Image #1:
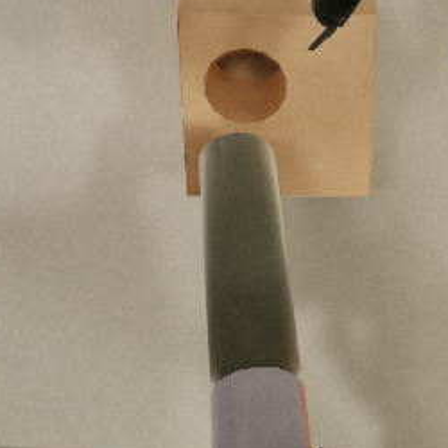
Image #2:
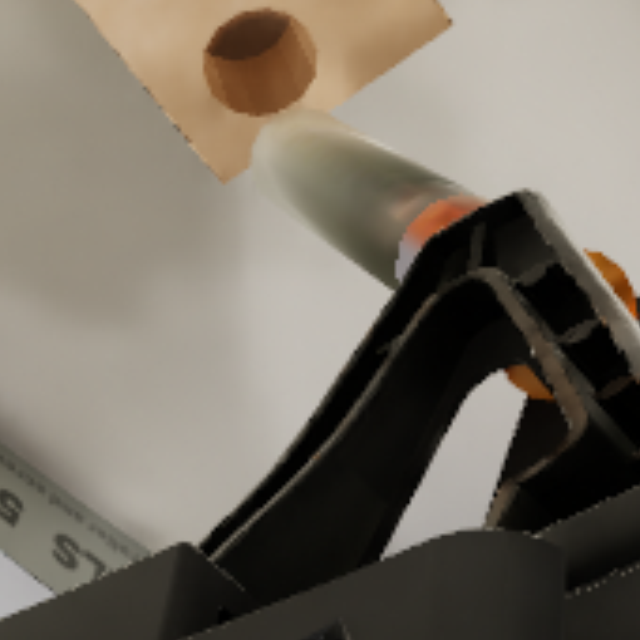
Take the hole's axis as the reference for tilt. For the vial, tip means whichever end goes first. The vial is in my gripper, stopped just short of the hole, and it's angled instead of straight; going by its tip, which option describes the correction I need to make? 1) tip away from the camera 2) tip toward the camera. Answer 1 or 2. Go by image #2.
2

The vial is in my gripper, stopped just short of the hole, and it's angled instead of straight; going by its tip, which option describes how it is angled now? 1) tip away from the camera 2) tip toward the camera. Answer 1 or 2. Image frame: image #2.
1

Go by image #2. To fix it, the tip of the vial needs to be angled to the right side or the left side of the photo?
It needs to be angled to the right side.
